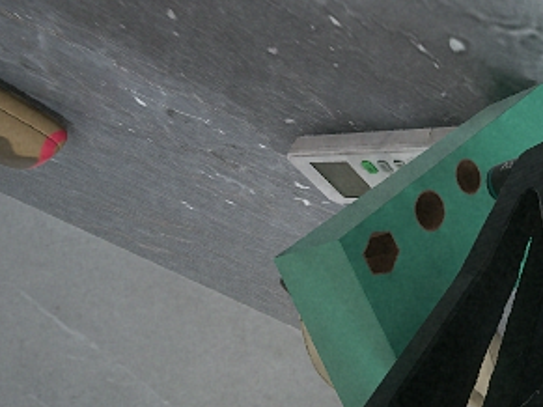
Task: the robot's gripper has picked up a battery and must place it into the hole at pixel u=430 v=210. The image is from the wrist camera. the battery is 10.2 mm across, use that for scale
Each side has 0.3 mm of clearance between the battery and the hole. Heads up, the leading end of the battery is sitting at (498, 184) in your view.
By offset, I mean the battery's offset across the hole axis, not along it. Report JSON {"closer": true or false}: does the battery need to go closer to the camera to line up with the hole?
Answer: {"closer": true}

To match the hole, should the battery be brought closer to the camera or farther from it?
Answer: Closer

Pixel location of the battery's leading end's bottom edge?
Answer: (502, 202)

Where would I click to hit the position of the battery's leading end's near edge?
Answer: (485, 187)

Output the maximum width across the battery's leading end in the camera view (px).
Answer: 38 px

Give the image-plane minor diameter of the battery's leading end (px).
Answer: 26 px

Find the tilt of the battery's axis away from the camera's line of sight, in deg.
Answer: 43°

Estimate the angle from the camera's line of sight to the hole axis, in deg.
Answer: 40°

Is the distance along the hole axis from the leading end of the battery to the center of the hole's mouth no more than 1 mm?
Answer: No
